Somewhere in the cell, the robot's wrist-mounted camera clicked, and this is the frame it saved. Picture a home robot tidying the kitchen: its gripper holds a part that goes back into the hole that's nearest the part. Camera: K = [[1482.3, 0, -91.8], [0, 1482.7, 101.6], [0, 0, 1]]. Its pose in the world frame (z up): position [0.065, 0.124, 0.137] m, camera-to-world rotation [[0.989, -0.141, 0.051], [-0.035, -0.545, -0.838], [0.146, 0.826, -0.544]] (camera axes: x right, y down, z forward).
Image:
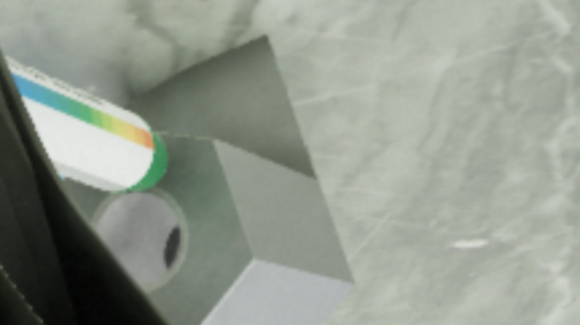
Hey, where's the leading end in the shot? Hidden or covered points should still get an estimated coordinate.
[139, 160]
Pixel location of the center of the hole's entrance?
[137, 238]
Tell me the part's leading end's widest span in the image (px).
64 px
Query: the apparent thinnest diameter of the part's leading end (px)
58 px
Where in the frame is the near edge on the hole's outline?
[178, 250]
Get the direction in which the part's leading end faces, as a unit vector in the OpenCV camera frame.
[0.54, 0.20, 0.82]
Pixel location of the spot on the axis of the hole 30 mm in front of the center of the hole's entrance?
[29, 212]
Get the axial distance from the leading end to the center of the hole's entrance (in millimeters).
2.3 mm
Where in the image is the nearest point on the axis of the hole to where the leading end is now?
[130, 236]
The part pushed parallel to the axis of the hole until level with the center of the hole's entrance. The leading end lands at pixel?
[146, 162]
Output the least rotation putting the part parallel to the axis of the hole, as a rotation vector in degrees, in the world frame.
[0, 0, 2]
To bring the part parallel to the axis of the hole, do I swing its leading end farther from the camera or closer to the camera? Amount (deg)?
closer, 1°
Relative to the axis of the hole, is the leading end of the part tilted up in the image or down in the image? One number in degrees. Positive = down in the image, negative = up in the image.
1
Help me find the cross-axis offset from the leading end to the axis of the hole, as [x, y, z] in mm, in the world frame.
[-3.0, -4.5, 9.1]
